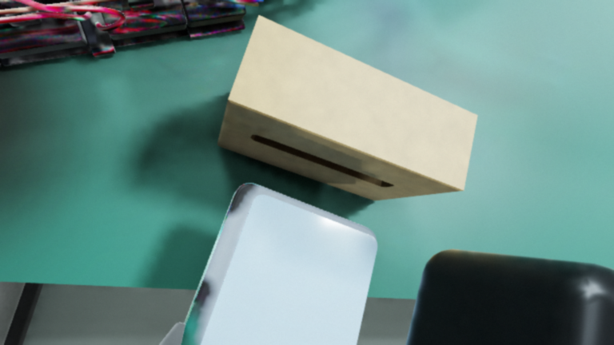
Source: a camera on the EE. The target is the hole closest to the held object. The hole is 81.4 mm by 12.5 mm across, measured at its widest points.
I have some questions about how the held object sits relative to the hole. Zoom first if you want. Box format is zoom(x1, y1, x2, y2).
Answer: zoom(190, 45, 490, 345)
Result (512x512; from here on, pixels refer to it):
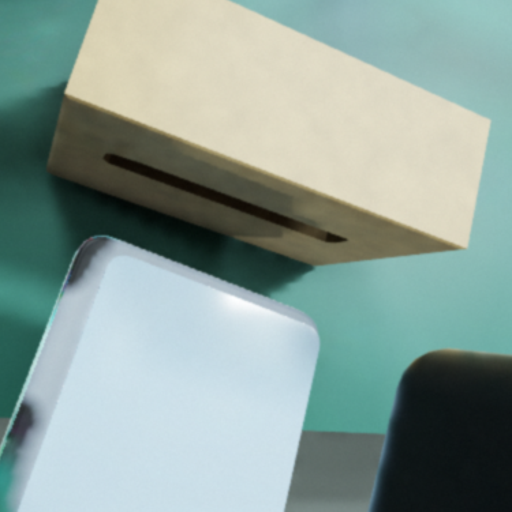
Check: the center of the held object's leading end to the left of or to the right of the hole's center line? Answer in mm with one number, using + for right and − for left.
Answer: 0.3
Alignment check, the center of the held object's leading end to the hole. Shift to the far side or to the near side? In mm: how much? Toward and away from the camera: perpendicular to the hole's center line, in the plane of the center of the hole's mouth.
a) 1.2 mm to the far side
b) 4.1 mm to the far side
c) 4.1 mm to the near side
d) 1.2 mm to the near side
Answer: b
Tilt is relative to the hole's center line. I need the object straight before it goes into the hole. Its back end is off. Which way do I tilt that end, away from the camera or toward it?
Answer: Away from the camera.
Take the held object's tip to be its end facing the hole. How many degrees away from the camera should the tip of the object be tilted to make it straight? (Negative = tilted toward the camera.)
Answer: -7.7°
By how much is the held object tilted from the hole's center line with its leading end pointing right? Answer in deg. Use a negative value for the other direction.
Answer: 0.7
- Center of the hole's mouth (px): (228, 201)
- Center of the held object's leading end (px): (208, 276)
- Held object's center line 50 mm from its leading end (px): (156, 450)
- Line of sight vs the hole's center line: 75.0°
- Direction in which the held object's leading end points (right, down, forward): [0.28, -0.89, 0.35]
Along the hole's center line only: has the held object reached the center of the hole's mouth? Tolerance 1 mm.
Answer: No
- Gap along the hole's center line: 25.0 mm
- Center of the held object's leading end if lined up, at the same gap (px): (207, 277)
